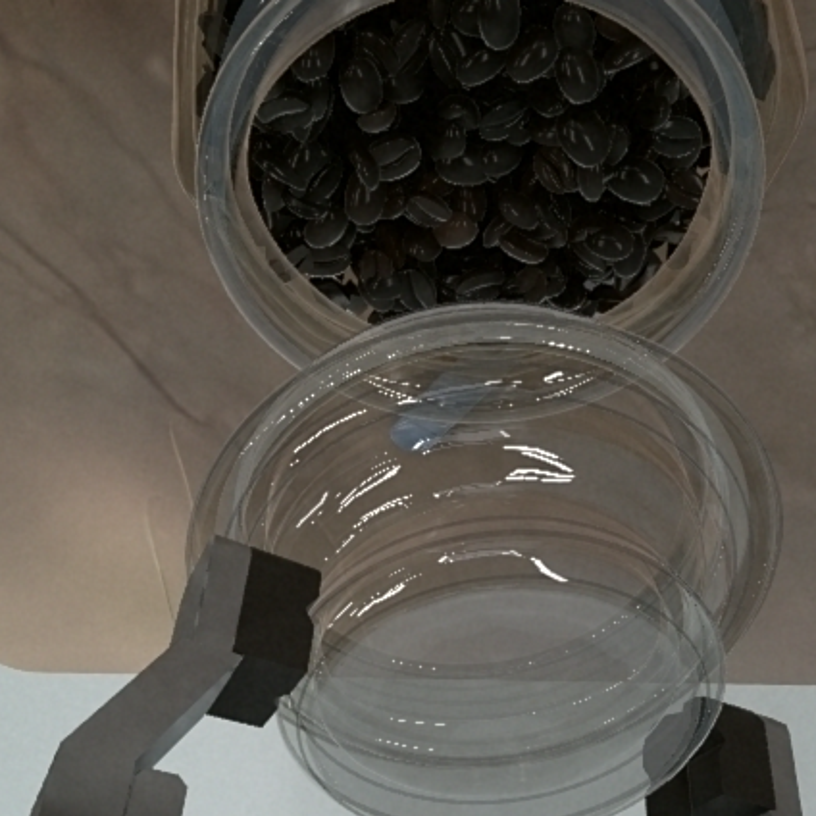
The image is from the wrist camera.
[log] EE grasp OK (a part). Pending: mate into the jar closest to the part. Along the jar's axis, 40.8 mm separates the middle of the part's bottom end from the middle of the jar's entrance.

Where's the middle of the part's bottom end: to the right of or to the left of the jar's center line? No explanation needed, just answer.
Right

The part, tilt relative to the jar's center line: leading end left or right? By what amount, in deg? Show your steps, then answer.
Leading end at [474, 516]
30 mm back along its center line: [491, 640]
If it were straight, that would be at [470, 670]
The difference has a component of 19.4 px right
At about 6.52 px/mm, that's 19.4 / 6.52 = 3.0 mm
Its rear end leans asin(3.0 / 30) = 6° that way, so its leading end points left
Answer: 6° left

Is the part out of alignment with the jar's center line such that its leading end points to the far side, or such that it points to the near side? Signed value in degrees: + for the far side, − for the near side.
15

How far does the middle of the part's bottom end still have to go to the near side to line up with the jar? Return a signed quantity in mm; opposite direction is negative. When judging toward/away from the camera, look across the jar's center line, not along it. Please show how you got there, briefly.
Leading end at [474, 516], jar at [473, 242]
Gap along the axis ≈ 40.8 mm
Pushed straight in, it lands at [479, 345]
Its miss has a component of 102.3 px to the far side
Scale that way ≈ 4.3 px/mm
Offset = 102.3 / 4.3 = 23.8 mm
Answer: 23.8

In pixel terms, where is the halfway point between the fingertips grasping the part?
[501, 646]

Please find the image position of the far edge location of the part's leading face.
[474, 675]

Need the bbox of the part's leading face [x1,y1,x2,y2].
[238, 296, 710, 675]

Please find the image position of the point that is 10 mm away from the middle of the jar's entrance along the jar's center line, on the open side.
[472, 282]

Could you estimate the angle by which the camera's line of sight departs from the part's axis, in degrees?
39

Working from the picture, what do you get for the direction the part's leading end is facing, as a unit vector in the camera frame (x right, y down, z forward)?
[-0.04, -0.69, 0.72]

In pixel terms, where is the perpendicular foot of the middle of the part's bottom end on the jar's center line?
[467, 422]
